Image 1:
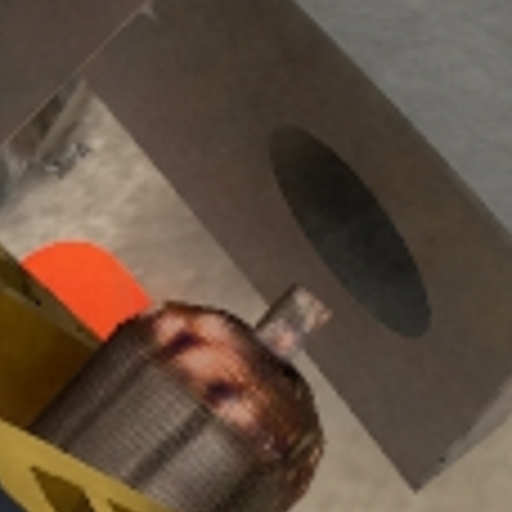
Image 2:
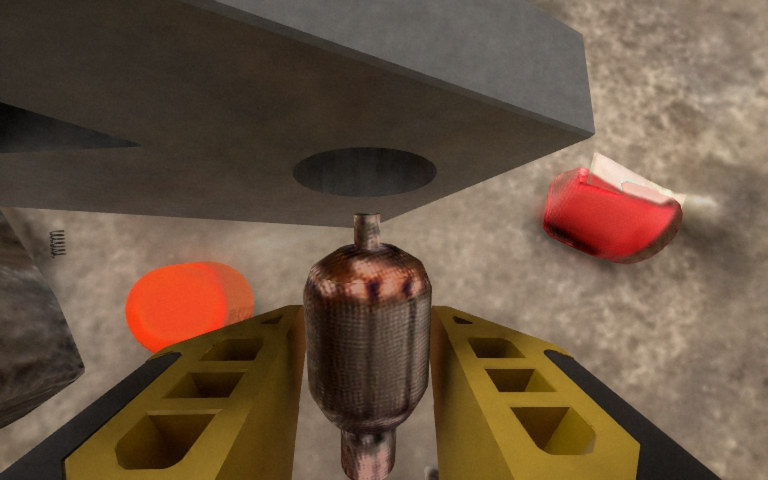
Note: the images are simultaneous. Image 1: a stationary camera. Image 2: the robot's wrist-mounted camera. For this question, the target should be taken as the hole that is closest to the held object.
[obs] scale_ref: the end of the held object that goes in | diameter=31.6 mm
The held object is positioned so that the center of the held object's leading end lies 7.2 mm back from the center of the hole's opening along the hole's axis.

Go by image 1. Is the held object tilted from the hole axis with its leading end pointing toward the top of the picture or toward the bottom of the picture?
Up
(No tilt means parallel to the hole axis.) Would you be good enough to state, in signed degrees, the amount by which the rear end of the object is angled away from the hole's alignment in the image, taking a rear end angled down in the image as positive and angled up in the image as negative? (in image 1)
+12°
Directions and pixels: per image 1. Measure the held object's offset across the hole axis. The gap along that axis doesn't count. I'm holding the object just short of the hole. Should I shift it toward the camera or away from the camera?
I should shift it toward the camera.
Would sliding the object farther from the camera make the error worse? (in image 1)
Yes
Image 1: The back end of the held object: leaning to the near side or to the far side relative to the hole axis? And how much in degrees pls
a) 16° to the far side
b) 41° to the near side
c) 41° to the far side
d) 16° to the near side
a
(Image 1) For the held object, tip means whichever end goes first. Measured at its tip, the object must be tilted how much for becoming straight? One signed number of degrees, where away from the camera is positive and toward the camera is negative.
+16°
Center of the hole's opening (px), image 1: (346, 233)
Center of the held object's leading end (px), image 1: (314, 296)
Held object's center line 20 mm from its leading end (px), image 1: (214, 404)
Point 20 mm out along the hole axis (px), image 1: (223, 319)
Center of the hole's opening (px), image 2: (365, 177)
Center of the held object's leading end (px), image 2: (366, 213)
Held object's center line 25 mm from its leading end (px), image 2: (367, 303)
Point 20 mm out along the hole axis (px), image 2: (367, 260)
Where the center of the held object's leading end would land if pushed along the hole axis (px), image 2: (366, 186)
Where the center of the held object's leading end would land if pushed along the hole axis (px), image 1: (356, 266)
